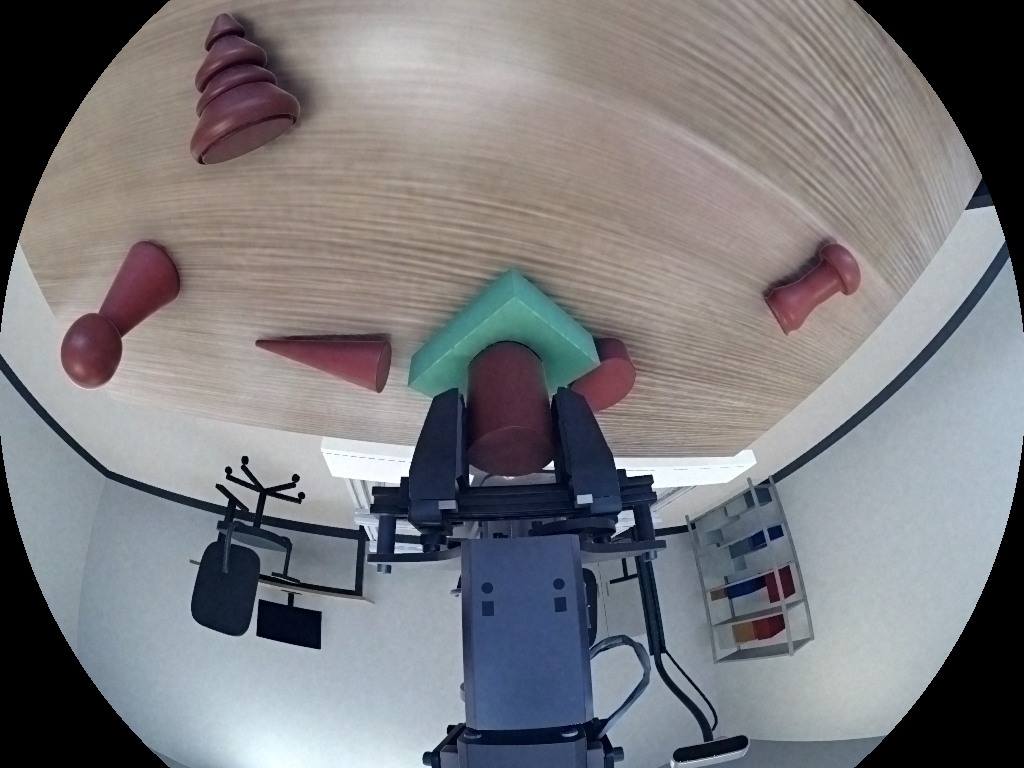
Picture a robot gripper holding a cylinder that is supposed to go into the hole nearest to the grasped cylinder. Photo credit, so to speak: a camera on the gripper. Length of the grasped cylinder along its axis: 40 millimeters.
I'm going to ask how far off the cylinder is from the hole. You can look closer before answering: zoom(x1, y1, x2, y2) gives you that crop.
zoom(370, 250, 600, 480)
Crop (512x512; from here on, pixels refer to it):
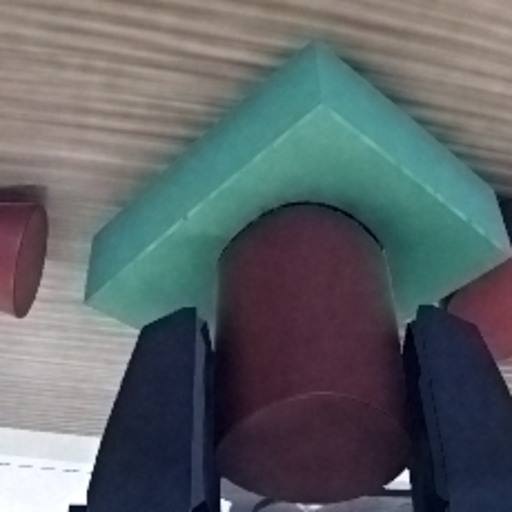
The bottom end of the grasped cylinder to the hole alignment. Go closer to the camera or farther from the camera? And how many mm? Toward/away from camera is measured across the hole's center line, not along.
farther, 3.1 mm
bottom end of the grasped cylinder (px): (306, 275)
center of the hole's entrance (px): (307, 277)
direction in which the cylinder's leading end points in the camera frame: [-0.08, -0.78, 0.62]
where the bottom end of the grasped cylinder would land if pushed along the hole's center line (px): (305, 267)
